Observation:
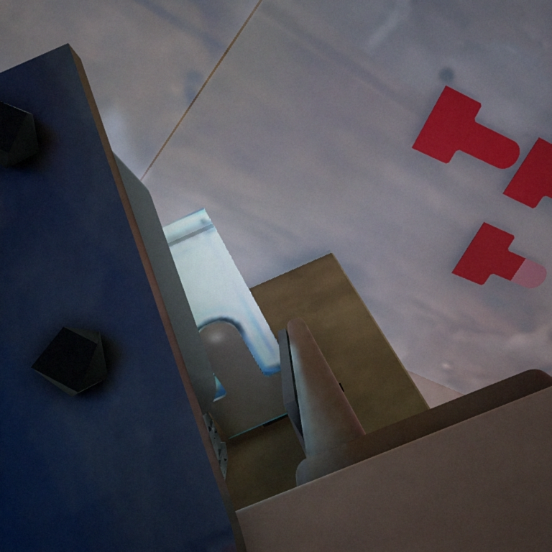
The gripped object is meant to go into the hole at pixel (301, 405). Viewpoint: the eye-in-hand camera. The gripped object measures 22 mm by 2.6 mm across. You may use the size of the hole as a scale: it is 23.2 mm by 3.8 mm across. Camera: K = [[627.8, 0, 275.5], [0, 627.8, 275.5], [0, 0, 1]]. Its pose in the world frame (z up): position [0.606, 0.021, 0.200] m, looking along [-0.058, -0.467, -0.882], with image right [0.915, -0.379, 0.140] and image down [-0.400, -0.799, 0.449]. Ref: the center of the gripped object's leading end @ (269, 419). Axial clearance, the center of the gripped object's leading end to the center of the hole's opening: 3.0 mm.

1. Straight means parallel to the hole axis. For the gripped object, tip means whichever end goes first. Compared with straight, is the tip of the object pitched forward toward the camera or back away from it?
The tip is pitched back away from the camera.
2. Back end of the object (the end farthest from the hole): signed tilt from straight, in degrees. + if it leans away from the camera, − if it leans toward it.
-13°
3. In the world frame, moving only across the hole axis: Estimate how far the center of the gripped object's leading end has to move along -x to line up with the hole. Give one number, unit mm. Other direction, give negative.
-8.3
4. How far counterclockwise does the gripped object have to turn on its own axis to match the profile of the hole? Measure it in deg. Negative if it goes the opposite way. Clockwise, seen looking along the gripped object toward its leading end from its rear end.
1
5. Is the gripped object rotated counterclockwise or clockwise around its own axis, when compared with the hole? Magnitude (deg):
clockwise, 1 degree
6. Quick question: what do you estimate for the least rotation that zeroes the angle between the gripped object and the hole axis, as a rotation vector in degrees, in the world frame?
[-13, 0, 0]
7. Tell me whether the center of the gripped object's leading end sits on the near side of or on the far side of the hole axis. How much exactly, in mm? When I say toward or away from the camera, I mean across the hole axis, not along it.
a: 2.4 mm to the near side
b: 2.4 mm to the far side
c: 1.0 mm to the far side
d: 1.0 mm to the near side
a
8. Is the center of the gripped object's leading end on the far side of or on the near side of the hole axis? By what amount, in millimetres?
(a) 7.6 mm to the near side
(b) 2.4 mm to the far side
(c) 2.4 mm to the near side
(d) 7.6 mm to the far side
c
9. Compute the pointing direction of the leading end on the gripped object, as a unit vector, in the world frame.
[-0.01, -0.98, -0.22]
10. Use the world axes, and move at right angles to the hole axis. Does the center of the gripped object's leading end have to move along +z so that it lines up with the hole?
no
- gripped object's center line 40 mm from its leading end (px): (204, 317)
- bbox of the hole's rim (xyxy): [259, 382, 344, 428]
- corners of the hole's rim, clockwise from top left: (259, 419), (340, 382), (344, 391), (261, 428)
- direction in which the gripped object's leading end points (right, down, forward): [0.33, 0.68, 0.65]
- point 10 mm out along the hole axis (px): (286, 377)
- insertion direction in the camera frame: [0.38, 0.80, 0.47]
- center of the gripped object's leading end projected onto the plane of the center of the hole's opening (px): (273, 427)
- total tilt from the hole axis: 13 degrees
